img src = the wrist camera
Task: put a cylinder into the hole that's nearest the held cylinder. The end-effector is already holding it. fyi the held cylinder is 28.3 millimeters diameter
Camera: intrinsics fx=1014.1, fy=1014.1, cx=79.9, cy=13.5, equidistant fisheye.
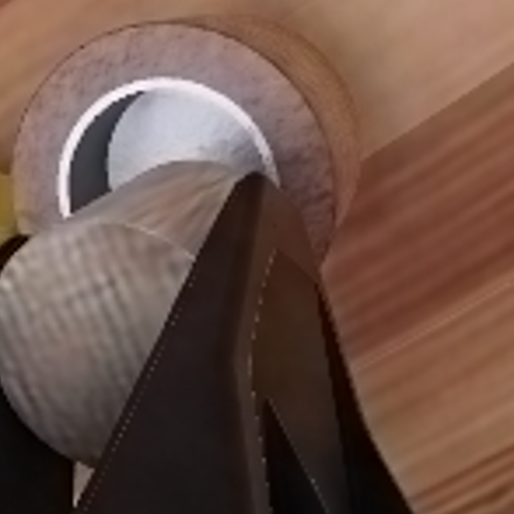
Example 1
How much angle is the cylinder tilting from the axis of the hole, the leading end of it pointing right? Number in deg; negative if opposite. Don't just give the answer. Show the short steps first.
Leading end at (200, 267)
30 mm back along its center line: (109, 354)
If it were straight, that would be at (127, 347)
The difference has a component of 18.0 px left
At about 9.64 px/mm, that's 18.0 / 9.64 = 1.9 mm
Its rear end leans asin(1.9 / 30) = 4° that way, so its leading end points right
Answer: 4
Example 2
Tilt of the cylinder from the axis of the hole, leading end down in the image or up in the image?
Up
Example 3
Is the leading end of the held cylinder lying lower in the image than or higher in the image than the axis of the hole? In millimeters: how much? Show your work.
Leading end at (200, 267), hole at (165, 192)
Gap along the axis ≈ 14.1 mm
Pushed straight in, it lands at (224, 240)
Its miss has a component of 43.0 px down in the image
Scale that way ≈ 6.92 px/mm
Offset = 43.0 / 6.92 = 6.2 mm
Answer: Lower, 6.2 mm
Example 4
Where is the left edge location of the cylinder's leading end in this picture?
(97, 255)
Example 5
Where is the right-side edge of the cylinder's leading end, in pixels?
(310, 277)
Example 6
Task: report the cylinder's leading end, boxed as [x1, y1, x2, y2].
[97, 158, 310, 369]
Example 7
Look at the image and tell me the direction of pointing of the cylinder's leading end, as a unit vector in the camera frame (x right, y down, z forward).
[0.41, -0.07, 0.91]
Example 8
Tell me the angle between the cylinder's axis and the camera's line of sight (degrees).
25°
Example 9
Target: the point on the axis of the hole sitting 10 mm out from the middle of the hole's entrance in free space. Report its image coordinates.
(144, 208)
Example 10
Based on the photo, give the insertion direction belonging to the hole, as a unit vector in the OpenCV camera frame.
[0.35, -0.03, 0.94]
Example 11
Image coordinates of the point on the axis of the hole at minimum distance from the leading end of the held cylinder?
(135, 214)
